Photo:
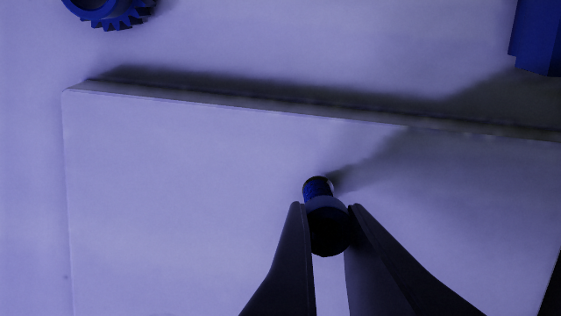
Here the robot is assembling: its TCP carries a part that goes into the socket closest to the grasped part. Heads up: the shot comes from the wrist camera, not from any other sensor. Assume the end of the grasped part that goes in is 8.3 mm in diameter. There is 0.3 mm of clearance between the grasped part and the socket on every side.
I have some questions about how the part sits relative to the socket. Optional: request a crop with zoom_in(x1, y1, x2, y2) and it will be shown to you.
zoom_in(240, 140, 350, 250)
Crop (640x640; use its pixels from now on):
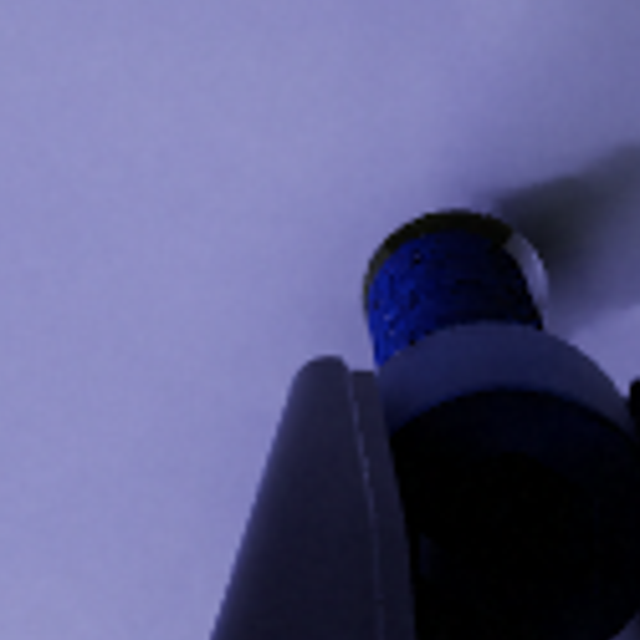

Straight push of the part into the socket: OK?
No. Swing the part's tail end 2° left and 4° farther from the camera, pivoting on its leading end. Then slide it straight in.
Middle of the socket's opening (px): (454, 295)
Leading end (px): (448, 304)
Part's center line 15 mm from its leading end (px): (472, 416)
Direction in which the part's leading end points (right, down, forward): [0.01, -0.26, 0.97]
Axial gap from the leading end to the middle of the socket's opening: 1.4 mm
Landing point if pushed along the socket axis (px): (447, 293)
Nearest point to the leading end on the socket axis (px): (456, 306)
